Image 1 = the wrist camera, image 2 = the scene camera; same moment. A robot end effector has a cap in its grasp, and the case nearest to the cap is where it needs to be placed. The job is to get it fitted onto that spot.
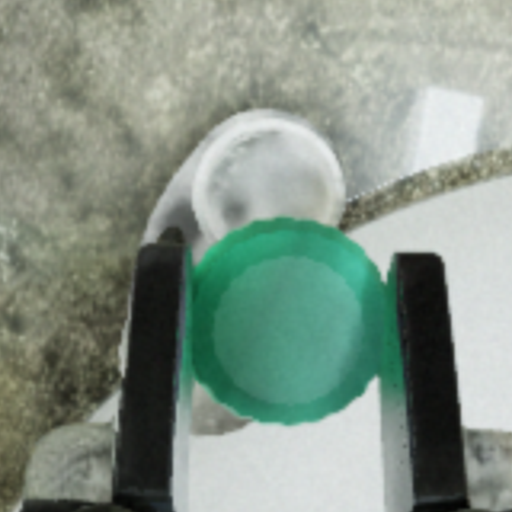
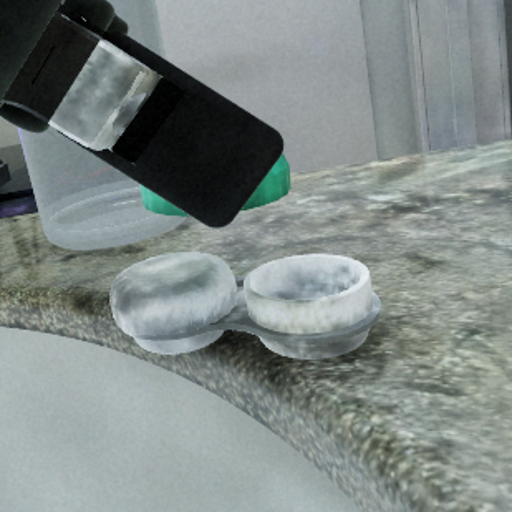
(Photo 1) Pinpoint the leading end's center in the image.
[284, 317]
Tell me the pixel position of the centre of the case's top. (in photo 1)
[268, 194]
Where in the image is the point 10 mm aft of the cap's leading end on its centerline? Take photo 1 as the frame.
[288, 331]
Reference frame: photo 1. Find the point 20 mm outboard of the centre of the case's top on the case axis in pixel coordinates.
[274, 209]
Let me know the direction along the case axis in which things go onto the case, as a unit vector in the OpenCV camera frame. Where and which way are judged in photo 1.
[-0.01, -0.20, 0.98]
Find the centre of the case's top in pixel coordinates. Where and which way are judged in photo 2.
[304, 276]
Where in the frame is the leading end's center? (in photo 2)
[214, 195]
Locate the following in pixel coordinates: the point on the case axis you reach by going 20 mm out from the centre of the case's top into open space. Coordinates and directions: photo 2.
[291, 191]
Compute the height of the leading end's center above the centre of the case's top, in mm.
22.8
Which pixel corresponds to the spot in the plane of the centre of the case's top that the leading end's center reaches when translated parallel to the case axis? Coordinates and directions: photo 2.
[232, 290]
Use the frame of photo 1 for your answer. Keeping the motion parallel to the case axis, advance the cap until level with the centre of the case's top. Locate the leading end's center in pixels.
[276, 285]
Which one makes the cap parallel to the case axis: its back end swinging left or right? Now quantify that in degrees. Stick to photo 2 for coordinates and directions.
3.4° left
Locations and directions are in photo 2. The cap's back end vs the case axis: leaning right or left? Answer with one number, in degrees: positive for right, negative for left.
3.4
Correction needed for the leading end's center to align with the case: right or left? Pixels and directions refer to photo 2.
right
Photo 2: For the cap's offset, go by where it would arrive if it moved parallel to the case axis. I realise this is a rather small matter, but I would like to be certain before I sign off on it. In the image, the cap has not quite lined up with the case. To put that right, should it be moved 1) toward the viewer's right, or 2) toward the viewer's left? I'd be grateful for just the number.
1
